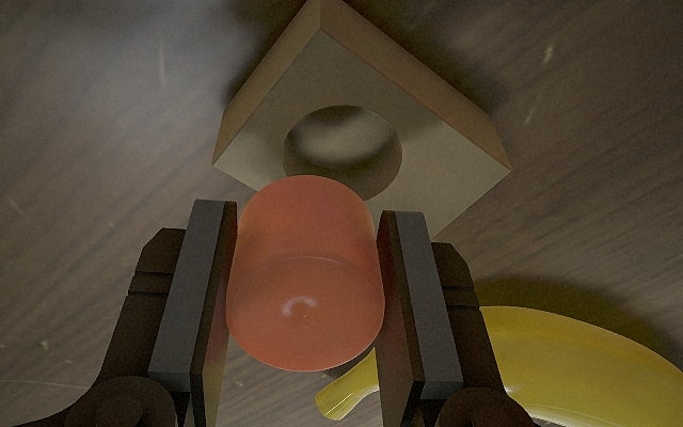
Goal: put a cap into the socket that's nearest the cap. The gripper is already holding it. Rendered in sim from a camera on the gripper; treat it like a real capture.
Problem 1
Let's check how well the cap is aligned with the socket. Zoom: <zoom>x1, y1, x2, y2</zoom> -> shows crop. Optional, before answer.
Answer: <zoom>110, 47, 490, 427</zoom>
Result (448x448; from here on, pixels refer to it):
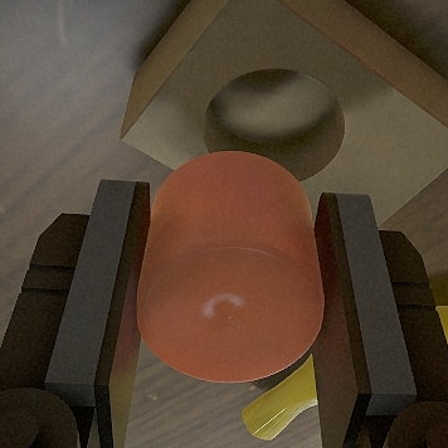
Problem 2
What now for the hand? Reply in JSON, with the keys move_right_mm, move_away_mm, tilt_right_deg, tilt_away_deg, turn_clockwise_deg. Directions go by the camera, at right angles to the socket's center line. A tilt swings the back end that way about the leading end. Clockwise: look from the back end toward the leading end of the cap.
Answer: {"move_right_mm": 7.8, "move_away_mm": -0.6, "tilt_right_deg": -1, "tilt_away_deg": 10, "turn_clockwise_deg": 0}
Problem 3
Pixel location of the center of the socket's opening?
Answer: [273, 131]
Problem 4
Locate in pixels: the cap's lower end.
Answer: [231, 222]
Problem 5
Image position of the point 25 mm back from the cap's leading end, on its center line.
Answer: [230, 318]
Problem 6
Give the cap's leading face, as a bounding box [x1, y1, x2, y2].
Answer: [151, 150, 311, 285]
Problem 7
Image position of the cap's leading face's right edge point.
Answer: [311, 220]
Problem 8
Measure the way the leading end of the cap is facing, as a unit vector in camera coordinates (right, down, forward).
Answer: [-0.04, -0.50, 0.86]
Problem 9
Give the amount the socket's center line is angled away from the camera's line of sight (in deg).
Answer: 34.8°
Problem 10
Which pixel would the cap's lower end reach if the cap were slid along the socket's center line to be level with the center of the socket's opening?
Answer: [234, 134]
